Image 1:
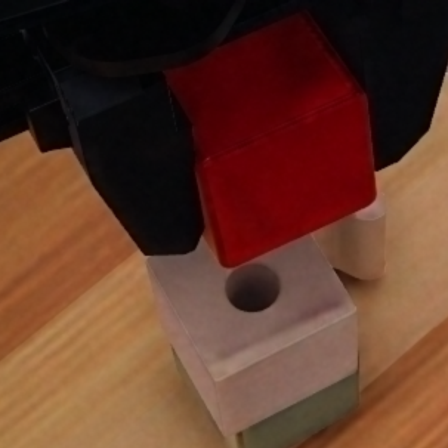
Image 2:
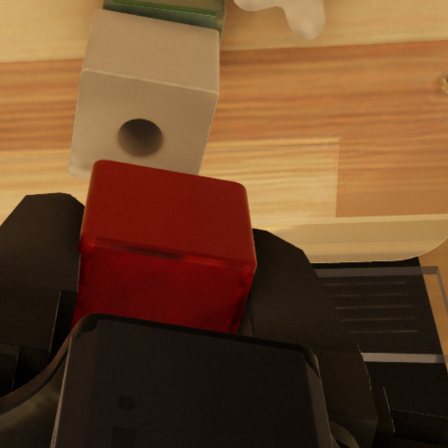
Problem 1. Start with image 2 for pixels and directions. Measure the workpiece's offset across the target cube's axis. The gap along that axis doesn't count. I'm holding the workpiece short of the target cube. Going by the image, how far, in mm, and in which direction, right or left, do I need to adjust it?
5.2 mm, left
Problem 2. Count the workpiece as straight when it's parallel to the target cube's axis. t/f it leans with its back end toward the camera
true
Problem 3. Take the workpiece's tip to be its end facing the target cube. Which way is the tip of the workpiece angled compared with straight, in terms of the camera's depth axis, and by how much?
Away from the camera, 8°
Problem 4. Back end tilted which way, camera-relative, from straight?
Toward the camera.
